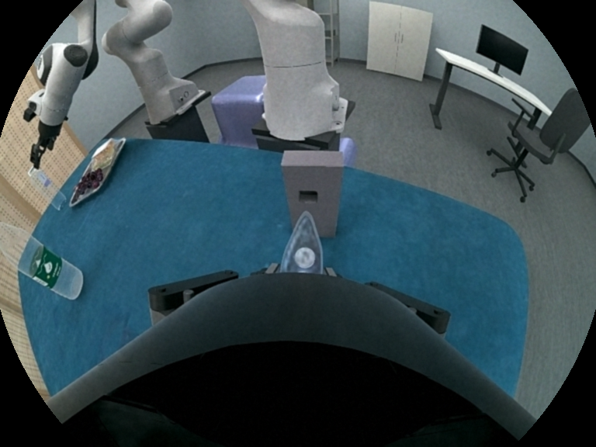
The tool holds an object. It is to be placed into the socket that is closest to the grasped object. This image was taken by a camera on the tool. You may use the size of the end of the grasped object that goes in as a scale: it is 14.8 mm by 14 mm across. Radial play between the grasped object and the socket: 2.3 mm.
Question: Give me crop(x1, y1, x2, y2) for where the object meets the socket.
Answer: crop(250, 150, 370, 270)
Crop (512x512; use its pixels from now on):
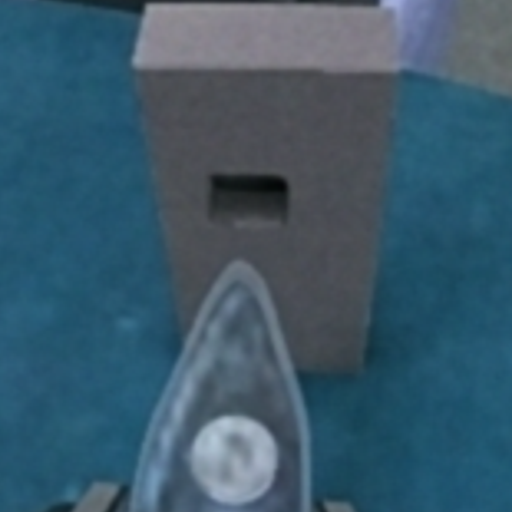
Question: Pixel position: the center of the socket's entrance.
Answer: (246, 201)
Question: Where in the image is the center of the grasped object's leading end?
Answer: (239, 271)
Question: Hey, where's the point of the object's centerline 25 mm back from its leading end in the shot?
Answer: (231, 376)
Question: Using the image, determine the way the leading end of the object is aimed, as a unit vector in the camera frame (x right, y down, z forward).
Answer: [0.09, -0.88, 0.47]
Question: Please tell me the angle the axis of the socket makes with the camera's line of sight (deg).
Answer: 50°
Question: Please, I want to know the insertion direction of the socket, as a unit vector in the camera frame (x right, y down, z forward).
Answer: [0.10, -0.84, 0.54]
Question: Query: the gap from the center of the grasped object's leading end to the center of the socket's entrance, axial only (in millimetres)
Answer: 20.4 mm
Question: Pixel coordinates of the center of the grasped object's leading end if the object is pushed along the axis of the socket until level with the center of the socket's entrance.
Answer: (246, 200)
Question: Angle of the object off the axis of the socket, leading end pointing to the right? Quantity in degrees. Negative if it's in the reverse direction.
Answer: -1
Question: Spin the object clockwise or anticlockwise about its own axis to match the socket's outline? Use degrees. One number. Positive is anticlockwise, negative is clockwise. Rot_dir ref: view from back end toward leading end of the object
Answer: +6
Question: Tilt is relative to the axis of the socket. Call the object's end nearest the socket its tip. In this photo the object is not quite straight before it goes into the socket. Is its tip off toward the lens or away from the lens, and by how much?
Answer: Toward the lens, 5°
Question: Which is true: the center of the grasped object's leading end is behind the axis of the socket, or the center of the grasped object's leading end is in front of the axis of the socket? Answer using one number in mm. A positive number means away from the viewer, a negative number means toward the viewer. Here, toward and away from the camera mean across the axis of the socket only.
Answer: -0.3
